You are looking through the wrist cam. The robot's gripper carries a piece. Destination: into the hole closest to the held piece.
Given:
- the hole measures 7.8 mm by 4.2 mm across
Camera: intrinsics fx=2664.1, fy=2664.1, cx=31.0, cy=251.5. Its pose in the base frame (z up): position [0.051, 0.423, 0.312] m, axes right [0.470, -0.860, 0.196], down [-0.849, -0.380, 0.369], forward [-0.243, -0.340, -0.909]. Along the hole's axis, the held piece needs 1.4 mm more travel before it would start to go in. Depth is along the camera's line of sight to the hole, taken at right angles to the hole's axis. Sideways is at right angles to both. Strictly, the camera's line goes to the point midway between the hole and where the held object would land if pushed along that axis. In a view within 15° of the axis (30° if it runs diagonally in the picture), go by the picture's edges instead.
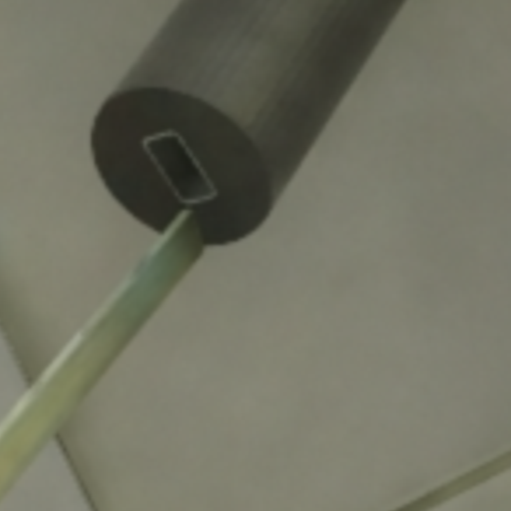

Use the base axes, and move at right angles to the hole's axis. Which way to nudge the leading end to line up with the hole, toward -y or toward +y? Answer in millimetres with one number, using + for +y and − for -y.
5
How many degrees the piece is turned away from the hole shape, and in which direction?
14° clockwise
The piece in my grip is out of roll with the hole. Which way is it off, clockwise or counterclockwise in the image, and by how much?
Clockwise, by 14°.
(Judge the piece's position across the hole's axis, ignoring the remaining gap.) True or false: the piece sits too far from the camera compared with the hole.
True
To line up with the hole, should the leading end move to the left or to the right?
Left
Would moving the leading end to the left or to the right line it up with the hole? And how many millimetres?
Left, 5 mm
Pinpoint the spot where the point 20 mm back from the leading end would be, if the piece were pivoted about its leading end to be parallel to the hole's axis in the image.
[109, 357]
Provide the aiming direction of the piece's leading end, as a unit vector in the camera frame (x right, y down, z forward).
[0.41, -0.44, 0.80]
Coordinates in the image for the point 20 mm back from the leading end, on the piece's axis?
[117, 322]
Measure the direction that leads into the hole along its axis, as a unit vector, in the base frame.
[0.57, -0.37, -0.73]
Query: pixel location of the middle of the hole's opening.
[179, 168]
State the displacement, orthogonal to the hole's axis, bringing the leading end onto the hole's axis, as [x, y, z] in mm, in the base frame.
[4.4, 5.1, 0.8]
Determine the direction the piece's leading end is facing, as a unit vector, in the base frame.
[0.37, -0.46, -0.81]
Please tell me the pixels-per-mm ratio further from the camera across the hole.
7.0
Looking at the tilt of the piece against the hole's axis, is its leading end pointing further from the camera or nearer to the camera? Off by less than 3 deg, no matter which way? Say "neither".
Further
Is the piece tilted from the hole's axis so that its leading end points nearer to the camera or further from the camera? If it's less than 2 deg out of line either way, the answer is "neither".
Further
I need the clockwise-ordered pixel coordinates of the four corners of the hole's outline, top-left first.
[143, 142], [174, 132], [215, 193], [184, 202]
